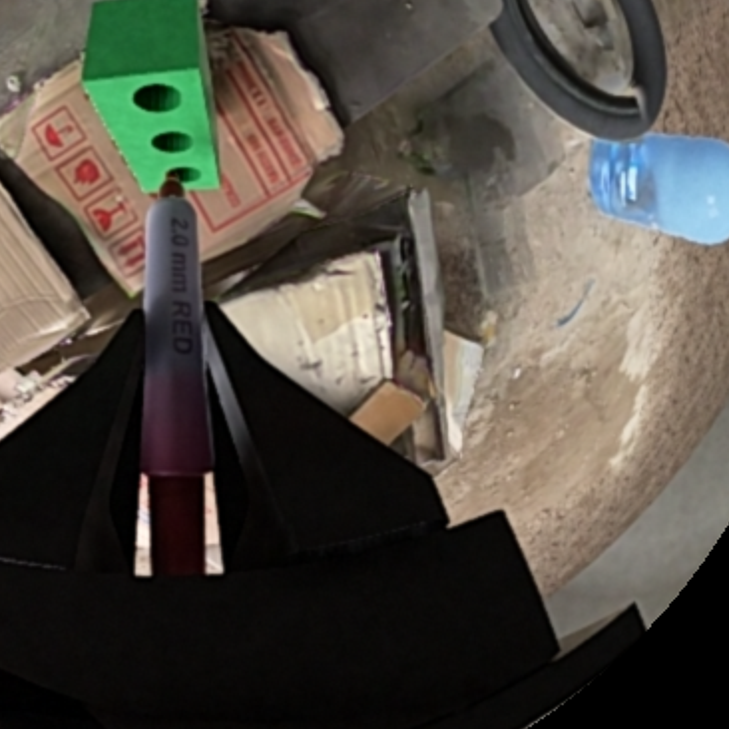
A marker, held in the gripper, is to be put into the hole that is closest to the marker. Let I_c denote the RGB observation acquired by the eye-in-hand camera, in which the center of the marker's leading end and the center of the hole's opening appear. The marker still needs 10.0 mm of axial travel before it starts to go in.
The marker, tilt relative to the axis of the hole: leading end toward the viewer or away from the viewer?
Away
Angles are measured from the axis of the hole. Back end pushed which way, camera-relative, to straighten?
Away from the camera.
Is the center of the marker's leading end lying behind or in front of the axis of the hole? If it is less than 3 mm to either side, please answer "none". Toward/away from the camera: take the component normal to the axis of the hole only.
none
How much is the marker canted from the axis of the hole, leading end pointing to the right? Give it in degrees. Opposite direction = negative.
-1
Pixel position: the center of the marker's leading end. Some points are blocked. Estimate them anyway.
(171, 170)
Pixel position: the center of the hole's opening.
(172, 142)
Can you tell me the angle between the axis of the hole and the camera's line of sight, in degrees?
61°
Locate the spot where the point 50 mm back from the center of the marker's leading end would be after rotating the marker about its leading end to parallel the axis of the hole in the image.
(171, 317)
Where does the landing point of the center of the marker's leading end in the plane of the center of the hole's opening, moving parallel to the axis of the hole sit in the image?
(171, 145)
